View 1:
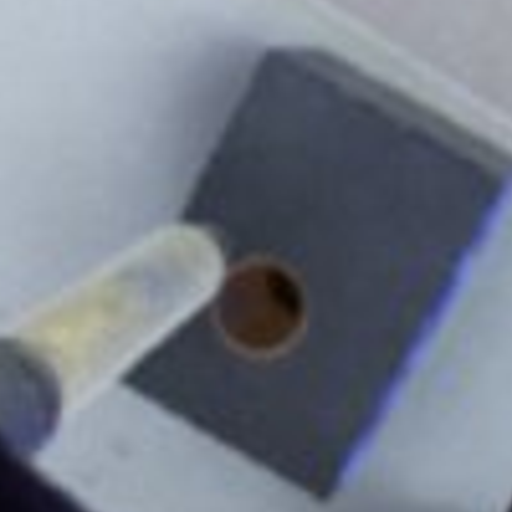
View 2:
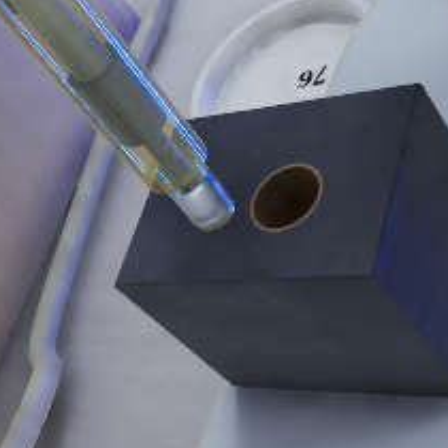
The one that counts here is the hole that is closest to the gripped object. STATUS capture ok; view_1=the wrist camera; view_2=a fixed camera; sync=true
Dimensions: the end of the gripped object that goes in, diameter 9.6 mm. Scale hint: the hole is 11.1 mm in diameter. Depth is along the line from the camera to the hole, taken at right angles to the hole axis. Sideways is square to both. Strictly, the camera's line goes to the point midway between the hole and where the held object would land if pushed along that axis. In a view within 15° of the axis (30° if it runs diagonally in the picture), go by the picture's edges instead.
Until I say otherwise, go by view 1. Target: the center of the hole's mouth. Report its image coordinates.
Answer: [259, 307]
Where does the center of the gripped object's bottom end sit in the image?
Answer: [203, 250]
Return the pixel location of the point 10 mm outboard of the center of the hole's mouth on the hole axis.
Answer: [242, 318]
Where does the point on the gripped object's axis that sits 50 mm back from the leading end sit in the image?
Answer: [91, 332]
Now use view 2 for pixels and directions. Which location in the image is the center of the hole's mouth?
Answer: [285, 197]
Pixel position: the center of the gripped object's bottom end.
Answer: [215, 213]
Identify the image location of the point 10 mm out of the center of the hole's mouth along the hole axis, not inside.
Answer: [251, 157]
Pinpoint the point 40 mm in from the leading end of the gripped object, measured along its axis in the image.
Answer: [44, 7]
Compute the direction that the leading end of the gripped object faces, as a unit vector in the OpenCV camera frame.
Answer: [0.48, 0.57, 0.67]
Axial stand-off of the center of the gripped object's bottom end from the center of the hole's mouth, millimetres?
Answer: 8.5 mm
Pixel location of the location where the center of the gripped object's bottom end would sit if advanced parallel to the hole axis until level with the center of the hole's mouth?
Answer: [246, 245]
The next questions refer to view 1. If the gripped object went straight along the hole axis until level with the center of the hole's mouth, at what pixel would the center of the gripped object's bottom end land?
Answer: [219, 243]
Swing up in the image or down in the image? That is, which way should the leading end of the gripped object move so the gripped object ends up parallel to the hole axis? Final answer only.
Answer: down
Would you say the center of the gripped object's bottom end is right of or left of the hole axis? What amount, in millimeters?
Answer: left, 5.1 mm
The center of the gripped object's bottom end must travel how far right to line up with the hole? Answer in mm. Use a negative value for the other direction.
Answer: 5.1
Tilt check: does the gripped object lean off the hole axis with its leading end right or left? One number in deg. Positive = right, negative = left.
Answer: -1
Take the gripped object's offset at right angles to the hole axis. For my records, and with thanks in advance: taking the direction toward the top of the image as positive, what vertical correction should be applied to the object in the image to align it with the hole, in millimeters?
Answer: -7.7 mm
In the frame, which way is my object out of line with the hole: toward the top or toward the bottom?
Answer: top
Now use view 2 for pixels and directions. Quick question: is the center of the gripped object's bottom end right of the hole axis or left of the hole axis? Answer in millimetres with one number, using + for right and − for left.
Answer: -9.1
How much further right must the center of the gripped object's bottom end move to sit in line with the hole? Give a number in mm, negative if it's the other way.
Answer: 9.1
